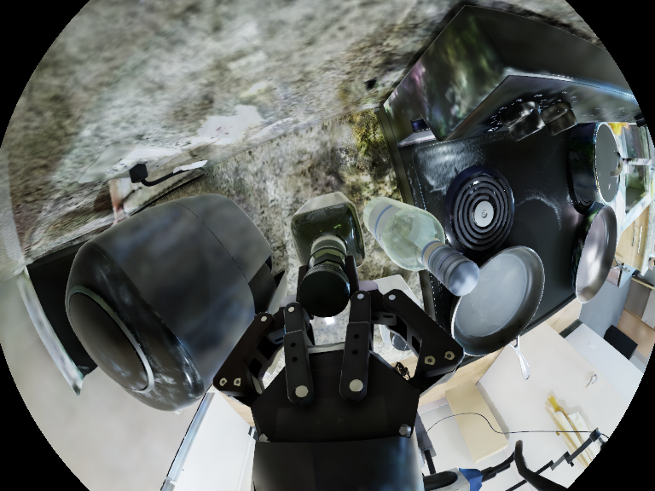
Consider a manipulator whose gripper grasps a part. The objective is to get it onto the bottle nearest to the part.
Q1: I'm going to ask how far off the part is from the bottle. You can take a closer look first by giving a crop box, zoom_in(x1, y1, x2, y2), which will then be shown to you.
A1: zoom_in(270, 210, 370, 310)
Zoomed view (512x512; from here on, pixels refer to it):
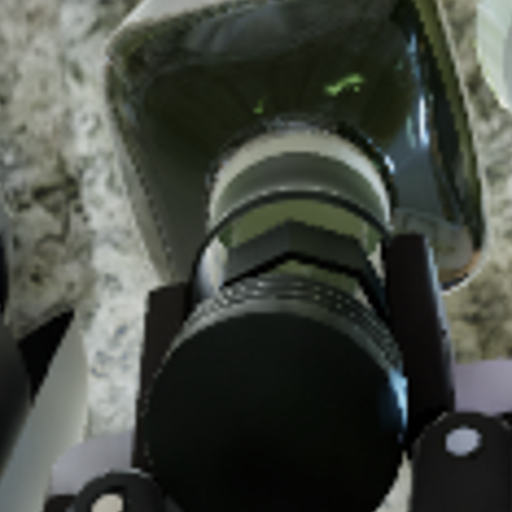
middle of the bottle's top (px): (299, 340)
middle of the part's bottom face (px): (286, 386)
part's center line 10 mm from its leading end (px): (278, 415)
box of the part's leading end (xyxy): [168, 272, 406, 492]
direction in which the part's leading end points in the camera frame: [0.09, -0.20, 0.98]
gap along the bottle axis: 5.1 mm
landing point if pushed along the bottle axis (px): (286, 370)

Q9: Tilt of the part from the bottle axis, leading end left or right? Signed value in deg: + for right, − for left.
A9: +5

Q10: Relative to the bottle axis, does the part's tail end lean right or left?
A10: left

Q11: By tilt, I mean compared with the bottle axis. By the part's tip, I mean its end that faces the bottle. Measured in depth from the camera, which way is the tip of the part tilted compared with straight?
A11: Away from the camera

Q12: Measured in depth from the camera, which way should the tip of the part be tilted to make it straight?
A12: Toward the camera

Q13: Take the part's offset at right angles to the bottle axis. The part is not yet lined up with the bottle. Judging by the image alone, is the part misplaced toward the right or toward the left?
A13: Toward the left

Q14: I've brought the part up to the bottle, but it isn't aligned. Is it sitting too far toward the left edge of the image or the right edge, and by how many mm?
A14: The left edge, 1.7 mm

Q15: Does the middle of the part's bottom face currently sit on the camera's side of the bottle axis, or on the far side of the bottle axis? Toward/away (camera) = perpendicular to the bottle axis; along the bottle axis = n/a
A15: far side

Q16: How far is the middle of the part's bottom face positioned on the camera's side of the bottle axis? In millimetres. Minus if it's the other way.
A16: -4.4
